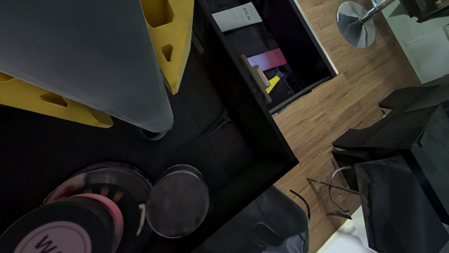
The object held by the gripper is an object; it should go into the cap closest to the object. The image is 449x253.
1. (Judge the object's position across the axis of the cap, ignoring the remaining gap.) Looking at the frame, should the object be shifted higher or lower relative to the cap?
Lower
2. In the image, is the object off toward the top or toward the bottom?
Top
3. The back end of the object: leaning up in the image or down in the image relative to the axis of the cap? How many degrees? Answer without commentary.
1° up
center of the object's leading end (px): (161, 122)
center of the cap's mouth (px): (150, 125)
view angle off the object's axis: 13°
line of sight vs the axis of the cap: 15°
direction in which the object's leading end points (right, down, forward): [-0.23, 0.14, 0.96]
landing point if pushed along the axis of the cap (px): (163, 123)
